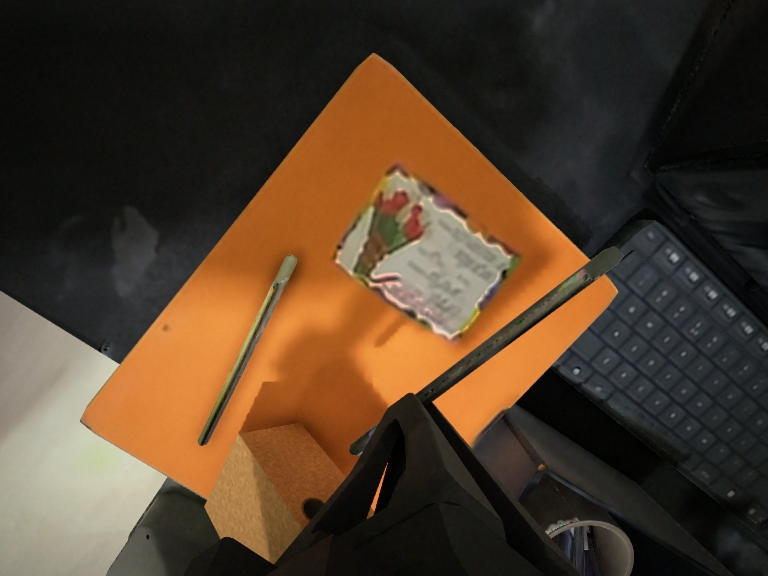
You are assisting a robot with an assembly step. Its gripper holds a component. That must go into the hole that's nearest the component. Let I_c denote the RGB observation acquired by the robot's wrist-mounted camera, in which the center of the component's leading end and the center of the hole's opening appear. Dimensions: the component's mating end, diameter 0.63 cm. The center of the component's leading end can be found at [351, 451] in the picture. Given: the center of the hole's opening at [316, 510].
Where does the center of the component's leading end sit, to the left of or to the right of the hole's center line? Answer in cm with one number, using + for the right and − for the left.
0.2
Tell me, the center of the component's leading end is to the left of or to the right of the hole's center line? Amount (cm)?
0.2 cm right
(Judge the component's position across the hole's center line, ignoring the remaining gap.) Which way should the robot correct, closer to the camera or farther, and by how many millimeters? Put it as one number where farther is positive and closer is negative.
-5 mm
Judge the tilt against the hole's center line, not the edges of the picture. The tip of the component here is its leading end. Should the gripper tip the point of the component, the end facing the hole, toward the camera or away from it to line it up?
Toward the camera
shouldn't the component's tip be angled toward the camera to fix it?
yes
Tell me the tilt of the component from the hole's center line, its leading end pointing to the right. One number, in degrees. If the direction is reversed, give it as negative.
-21
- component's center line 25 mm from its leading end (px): [392, 421]
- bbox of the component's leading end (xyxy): [347, 446, 356, 457]
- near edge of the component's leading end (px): [349, 455]
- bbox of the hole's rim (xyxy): [303, 499, 328, 522]
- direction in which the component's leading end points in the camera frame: [-0.72, 0.64, 0.27]
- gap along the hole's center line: 3.1 cm
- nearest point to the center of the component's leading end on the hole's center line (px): [345, 455]
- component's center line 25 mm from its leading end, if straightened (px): [376, 405]
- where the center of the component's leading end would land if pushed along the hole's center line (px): [323, 505]
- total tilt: 22 degrees
